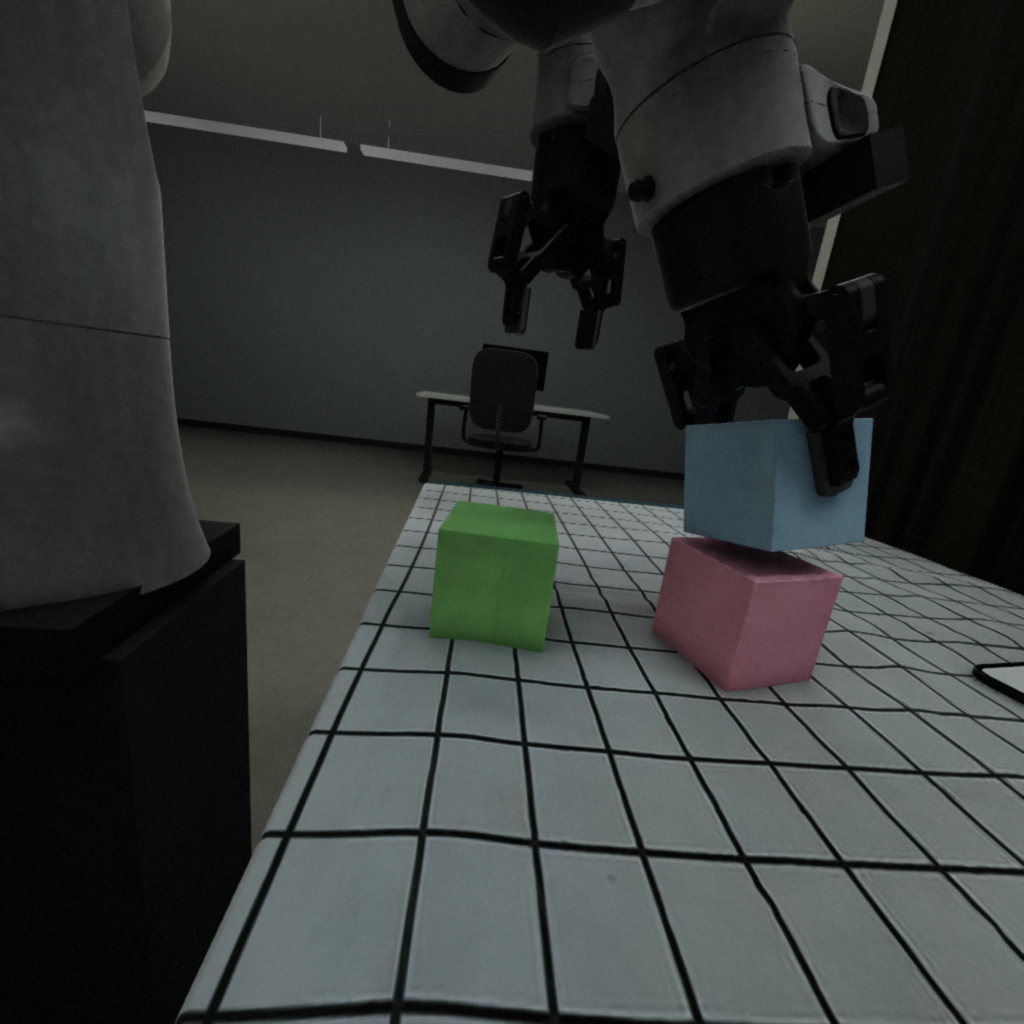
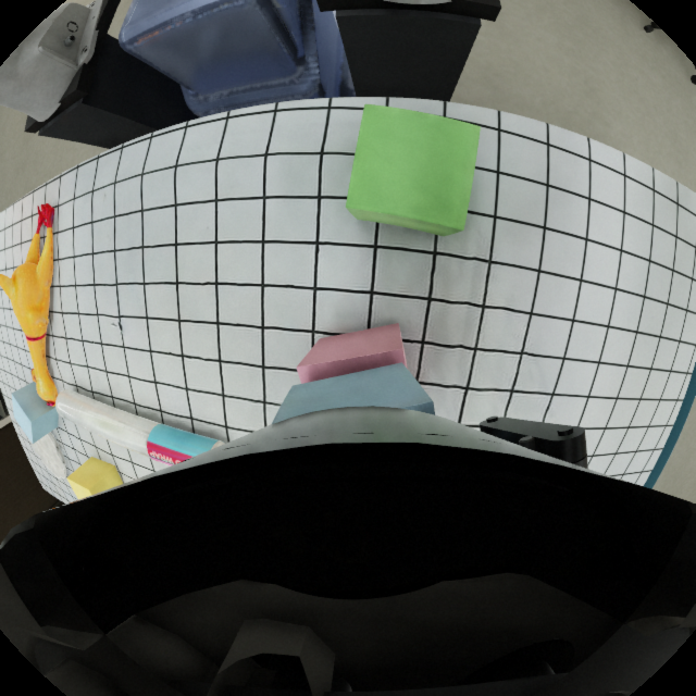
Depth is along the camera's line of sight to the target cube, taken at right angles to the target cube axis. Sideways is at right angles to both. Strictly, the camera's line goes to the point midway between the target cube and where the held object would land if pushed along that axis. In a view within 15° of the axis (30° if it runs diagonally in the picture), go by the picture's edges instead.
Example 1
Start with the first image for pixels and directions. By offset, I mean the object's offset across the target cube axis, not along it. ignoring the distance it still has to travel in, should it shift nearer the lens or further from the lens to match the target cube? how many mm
nearer the lens, 4.8 mm
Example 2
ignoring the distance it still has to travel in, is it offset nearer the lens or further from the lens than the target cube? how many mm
further from the lens, 4.8 mm
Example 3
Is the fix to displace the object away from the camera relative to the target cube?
No
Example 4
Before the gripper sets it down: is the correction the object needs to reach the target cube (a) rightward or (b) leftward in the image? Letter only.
b
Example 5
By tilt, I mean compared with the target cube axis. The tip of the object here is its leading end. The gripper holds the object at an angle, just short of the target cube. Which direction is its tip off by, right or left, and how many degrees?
Right, 11 degrees
